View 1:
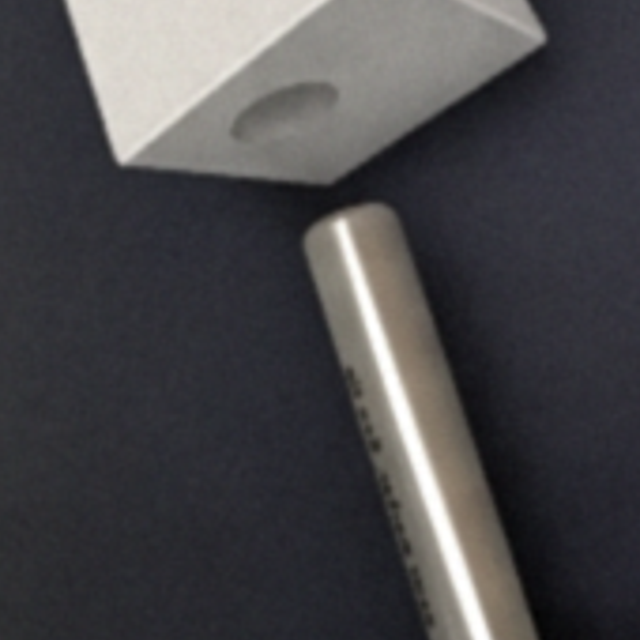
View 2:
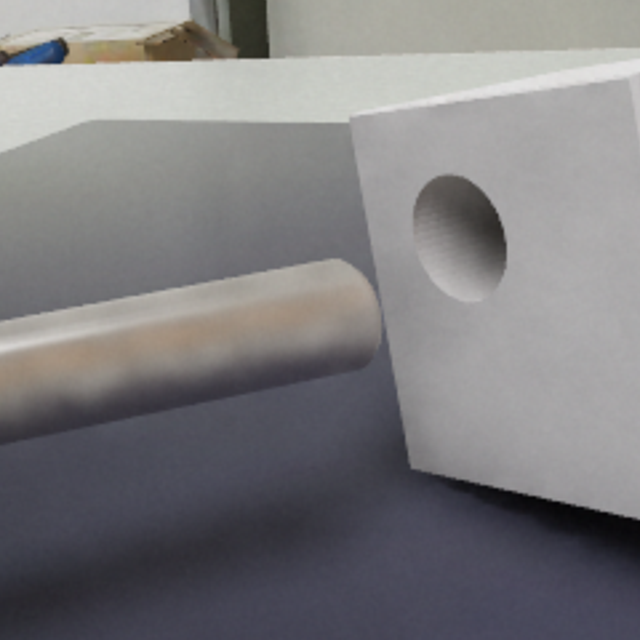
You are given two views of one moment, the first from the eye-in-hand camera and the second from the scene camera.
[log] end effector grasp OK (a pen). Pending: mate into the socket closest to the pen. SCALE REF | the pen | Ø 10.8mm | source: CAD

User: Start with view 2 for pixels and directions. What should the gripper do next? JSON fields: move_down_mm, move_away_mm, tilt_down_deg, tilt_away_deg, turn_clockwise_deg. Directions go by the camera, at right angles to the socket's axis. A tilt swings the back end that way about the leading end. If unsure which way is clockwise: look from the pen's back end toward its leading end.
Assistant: {"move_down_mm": -4.5, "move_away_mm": -1.6, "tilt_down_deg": 3, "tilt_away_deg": -4, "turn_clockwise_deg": 0}
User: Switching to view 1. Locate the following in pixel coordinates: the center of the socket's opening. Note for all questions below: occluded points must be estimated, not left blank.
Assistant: [285, 113]
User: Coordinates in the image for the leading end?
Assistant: [347, 221]
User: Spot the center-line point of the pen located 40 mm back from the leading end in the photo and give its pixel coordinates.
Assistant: [462, 571]
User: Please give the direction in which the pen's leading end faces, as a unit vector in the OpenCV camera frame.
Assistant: [-0.30, -0.91, 0.28]
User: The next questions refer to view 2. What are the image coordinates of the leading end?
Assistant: [352, 312]
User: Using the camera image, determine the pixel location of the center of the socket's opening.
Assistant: [457, 238]
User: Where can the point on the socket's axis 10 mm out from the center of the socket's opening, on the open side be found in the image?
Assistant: [374, 258]
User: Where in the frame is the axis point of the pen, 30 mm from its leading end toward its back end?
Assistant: [63, 370]
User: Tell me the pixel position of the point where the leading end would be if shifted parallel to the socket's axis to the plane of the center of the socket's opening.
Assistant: [460, 284]
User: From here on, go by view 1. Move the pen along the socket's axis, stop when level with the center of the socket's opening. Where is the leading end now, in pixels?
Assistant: [305, 121]
